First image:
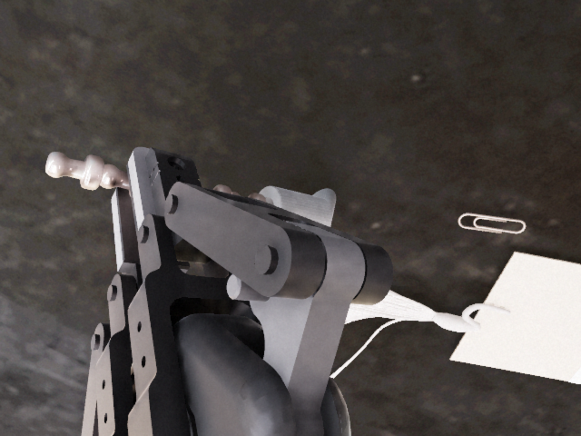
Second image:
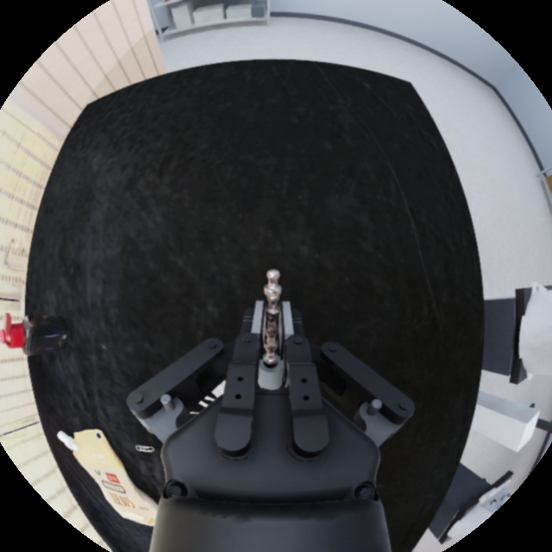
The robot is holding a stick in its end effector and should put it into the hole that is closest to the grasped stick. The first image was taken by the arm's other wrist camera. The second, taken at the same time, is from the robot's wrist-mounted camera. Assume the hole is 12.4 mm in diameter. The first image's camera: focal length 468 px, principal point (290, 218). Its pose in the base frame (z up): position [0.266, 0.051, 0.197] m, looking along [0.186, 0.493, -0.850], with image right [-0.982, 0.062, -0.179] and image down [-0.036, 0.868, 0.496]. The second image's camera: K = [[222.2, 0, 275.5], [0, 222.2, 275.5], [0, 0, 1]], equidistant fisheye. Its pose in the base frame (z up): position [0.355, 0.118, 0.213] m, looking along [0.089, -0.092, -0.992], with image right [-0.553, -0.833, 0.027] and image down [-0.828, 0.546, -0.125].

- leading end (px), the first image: (260, 208)
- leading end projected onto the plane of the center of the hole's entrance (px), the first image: (264, 208)
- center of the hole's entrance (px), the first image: (265, 211)
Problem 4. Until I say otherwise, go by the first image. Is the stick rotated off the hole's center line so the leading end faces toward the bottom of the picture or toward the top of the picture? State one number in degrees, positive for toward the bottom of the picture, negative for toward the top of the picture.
1
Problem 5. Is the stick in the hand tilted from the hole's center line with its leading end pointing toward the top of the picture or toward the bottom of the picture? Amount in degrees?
1° down
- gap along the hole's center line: 1.8 mm
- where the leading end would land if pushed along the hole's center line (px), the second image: (270, 361)
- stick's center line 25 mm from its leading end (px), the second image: (271, 338)
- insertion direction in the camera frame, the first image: [0.80, 0.16, 0.58]
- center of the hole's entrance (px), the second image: (270, 362)
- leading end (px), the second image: (270, 359)
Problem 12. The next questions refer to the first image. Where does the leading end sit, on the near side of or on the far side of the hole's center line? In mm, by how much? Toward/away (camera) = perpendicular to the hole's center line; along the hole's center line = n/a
1.5 mm to the far side
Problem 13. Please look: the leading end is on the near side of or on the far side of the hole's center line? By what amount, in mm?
1.5 mm to the far side
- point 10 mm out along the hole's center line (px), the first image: (245, 207)
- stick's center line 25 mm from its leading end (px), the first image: (206, 196)
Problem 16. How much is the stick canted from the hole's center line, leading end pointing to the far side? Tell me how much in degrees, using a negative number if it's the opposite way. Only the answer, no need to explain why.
-1
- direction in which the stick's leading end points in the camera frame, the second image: [-0.04, 0.90, 0.43]
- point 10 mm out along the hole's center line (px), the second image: (270, 354)
